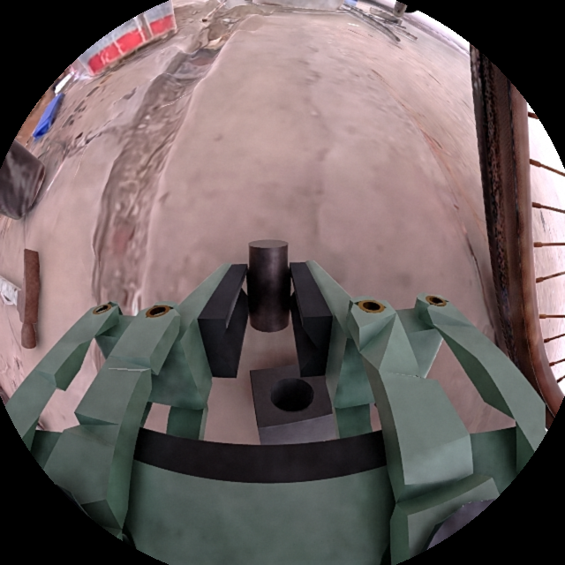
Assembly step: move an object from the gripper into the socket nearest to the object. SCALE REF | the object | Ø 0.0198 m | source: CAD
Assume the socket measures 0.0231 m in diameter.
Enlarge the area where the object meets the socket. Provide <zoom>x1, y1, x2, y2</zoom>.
<zoom>140, 210, 410, 480</zoom>
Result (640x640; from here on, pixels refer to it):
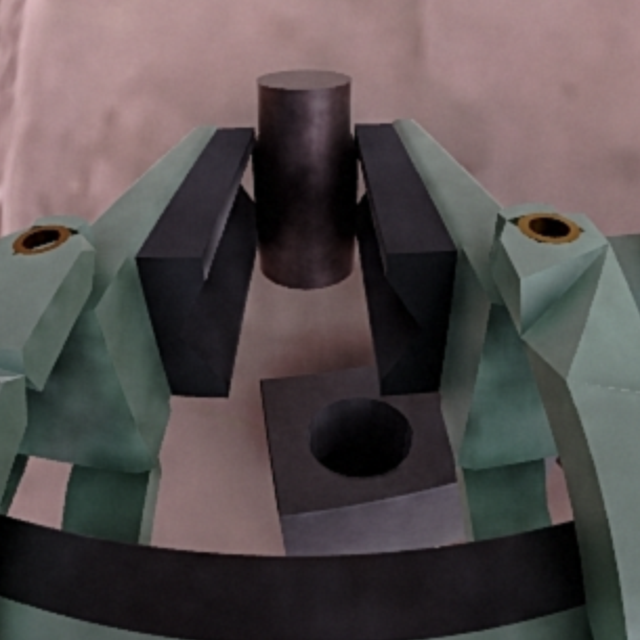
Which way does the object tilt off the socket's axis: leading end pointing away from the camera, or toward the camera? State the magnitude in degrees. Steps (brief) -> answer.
Leading end at (307, 261)
30 mm back along its center line: (304, 121)
If it were straight, that would be at (303, 120)
The difference has a component of 1.0 px toward the camera
At about 1.49 px/mm, that's 1.0 / 1.49 = 0.7 mm
Its tail end leans asin(0.7 / 30) = 1° that way, so its leading end points away from the camera
Answer: away, 1 deg
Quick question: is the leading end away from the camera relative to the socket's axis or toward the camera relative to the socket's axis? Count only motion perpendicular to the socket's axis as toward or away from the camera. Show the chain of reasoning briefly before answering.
Leading end at (307, 261), socket at (360, 435)
Gap along the axis ≈ 35.2 mm
Pushed straight in, it lands at (311, 381)
Its miss has a component of 53.7 px away from the camera
Scale that way ≈ 3.11 px/mm
Offset = 53.7 / 3.11 = 17.3 mm
Answer: away
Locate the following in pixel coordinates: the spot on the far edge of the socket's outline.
(358, 397)
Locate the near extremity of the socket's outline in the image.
(362, 477)
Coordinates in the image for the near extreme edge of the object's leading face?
(305, 290)
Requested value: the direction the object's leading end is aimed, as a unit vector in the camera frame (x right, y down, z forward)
[-0.01, 0.92, 0.38]
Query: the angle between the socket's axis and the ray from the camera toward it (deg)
38 deg
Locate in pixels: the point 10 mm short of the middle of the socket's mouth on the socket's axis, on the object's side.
(361, 406)
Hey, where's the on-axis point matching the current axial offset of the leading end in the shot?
(365, 312)
